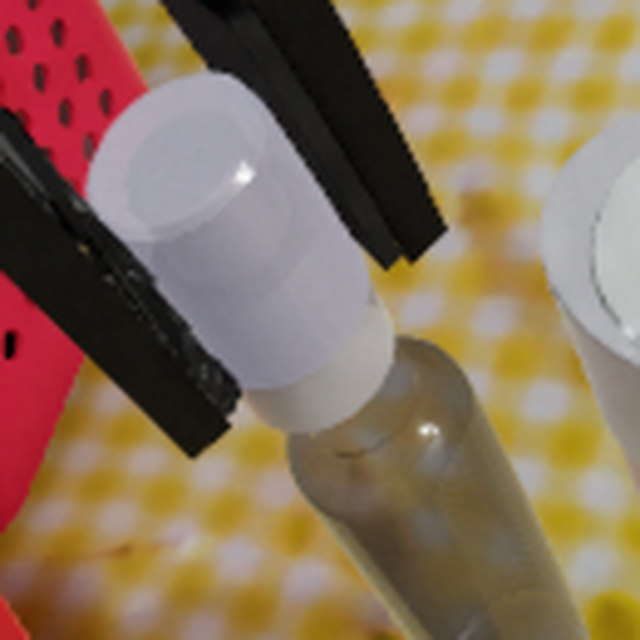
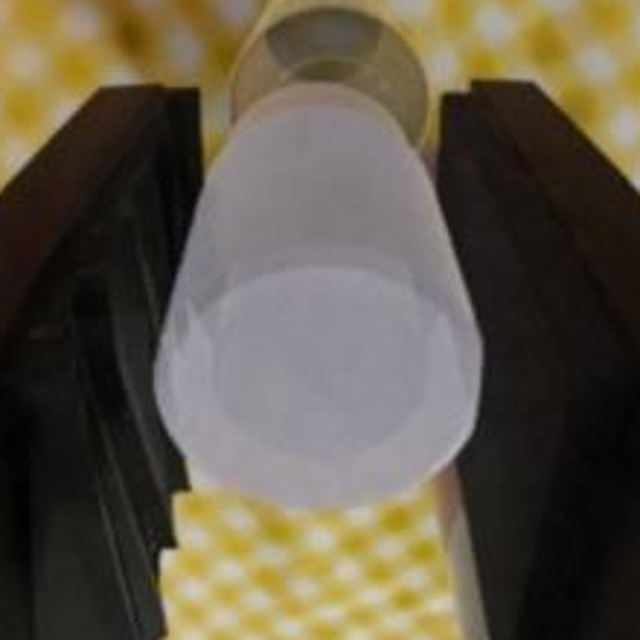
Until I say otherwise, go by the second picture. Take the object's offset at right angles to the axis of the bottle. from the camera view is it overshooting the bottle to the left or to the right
to the left
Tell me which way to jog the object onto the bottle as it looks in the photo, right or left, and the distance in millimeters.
Right, 2.2 millimeters
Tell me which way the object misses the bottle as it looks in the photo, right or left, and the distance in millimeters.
Left, 2.2 millimeters
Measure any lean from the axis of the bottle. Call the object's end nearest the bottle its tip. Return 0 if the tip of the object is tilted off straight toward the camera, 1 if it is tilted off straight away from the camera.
0
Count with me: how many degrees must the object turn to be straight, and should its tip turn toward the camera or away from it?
2 degrees, away from the camera.
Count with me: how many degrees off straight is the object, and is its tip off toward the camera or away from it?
2 degrees, toward the camera.
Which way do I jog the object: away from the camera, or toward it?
toward
